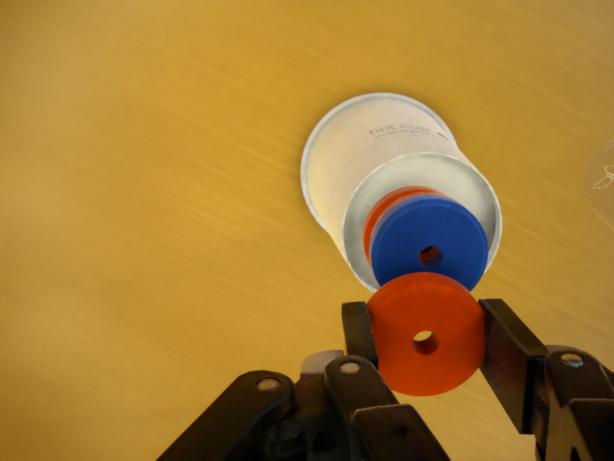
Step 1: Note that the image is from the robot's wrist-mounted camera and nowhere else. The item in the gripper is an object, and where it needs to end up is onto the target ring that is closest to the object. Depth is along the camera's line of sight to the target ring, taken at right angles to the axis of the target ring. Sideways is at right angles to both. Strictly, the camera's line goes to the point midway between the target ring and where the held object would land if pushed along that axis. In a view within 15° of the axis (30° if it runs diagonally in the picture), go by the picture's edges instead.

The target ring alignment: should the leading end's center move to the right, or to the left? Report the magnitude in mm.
right, 13.5 mm

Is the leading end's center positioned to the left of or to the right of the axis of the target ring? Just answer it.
left

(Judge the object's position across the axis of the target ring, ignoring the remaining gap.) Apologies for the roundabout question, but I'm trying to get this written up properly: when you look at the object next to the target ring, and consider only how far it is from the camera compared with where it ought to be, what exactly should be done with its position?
Move it closer to the camera

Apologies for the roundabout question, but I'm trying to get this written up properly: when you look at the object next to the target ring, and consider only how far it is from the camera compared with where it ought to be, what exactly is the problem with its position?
It's too far from the camera

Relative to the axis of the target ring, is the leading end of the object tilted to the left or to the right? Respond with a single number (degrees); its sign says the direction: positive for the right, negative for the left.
1
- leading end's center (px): (419, 327)
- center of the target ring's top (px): (431, 257)
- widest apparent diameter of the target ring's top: 118 px
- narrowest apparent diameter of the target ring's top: 107 px
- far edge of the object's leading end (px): (445, 373)
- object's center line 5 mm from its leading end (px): (422, 335)
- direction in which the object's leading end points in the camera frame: [0.00, -0.30, 0.96]

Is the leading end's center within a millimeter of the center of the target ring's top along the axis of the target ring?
no
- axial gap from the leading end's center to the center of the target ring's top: 11.7 mm
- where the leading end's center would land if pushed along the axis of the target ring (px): (411, 310)
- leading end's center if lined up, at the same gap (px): (440, 271)
